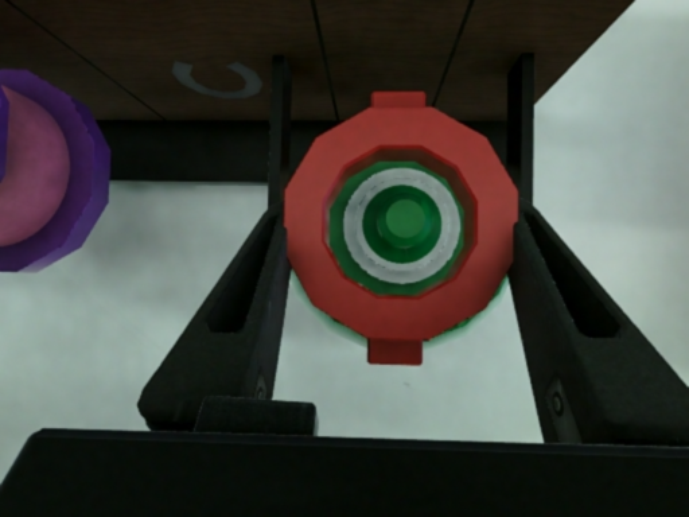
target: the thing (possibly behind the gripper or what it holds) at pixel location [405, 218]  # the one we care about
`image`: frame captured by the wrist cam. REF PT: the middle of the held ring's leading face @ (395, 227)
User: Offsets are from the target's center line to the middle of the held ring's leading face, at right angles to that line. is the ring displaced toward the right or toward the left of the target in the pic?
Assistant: toward the left
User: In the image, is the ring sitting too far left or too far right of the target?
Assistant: Left
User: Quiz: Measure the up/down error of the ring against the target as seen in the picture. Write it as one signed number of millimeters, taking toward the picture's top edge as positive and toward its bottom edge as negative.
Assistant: -6.4 mm
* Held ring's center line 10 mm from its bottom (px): (398, 223)
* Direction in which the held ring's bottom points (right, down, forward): [0.06, 0.05, 1.00]
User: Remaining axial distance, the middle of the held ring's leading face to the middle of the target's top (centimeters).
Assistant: Can't tell exactly from nearly end-on: about 2.20 to 3.90 cm. A look from the side would help.
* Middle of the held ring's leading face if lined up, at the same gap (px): (413, 206)
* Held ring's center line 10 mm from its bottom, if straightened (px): (397, 223)
